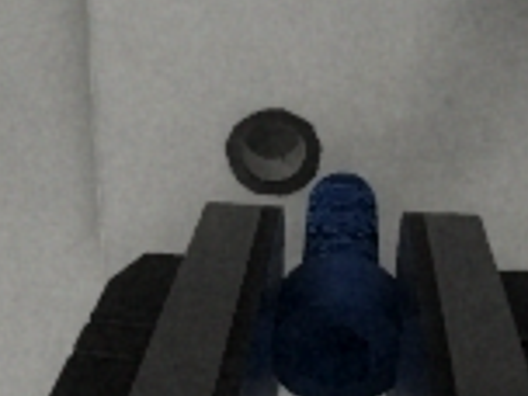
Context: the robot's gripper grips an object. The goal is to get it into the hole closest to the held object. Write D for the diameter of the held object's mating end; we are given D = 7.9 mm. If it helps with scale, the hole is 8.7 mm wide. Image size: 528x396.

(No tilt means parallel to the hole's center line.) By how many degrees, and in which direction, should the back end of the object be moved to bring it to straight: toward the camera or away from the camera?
6°, toward the camera
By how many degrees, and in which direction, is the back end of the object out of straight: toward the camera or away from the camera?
6°, away from the camera
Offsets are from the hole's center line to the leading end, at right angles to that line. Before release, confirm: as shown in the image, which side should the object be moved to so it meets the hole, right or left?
Left
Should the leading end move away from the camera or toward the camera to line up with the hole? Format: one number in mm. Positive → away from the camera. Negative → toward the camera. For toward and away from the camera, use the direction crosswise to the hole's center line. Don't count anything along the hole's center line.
-1.5
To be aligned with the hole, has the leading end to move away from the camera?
No
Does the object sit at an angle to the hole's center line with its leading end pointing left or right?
Right
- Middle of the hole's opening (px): [273, 153]
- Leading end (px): [342, 202]
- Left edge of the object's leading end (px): [308, 206]
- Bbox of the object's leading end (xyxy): [308, 172, 376, 231]
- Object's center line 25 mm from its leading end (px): [338, 339]
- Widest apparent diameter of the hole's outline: 65 px
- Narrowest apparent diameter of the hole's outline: 61 px
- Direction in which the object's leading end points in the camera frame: [0.07, -0.44, 0.90]
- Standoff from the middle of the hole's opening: 16.9 mm
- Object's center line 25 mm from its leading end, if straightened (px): [371, 311]
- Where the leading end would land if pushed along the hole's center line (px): [330, 154]
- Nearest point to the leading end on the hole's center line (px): [277, 201]
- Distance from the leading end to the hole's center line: 7.6 mm
